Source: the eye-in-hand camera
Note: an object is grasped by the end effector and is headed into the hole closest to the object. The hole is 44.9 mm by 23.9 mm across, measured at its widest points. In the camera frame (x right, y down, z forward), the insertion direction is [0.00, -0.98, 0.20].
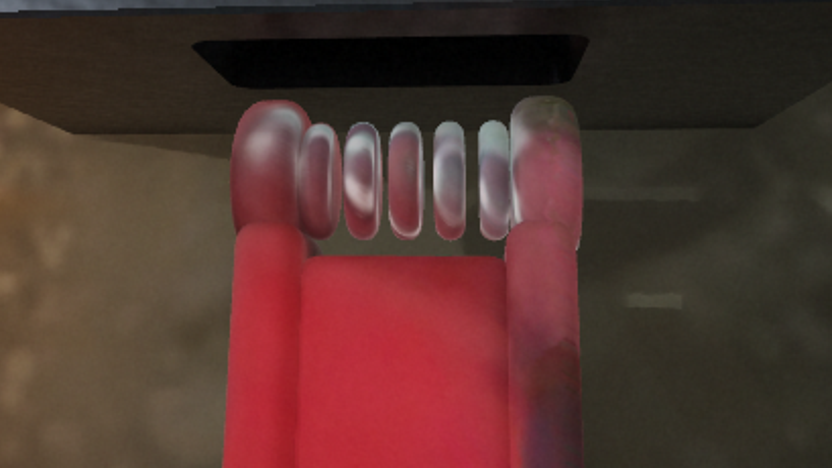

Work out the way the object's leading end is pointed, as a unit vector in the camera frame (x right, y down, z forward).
[0.01, -0.97, 0.26]
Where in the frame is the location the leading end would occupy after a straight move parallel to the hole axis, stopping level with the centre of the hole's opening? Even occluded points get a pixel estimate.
(408, 80)
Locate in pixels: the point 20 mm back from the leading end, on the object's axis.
(407, 256)
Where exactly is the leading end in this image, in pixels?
(408, 101)
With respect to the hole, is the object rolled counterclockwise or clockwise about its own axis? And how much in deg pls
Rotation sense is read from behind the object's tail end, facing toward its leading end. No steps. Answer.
1 deg counterclockwise
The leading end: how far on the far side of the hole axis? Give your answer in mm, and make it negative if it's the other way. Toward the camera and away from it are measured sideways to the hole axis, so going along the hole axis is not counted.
+8
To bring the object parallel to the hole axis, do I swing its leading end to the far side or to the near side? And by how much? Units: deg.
4 deg to the near side
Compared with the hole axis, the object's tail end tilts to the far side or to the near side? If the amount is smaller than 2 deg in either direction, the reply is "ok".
near side
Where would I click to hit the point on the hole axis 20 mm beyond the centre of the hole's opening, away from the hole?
(392, 229)
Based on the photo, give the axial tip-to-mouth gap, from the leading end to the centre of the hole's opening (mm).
3
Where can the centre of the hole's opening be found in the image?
(393, 64)
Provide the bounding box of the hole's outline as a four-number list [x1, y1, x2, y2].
[184, 33, 593, 89]
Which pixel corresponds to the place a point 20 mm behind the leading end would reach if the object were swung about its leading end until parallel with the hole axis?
(408, 256)
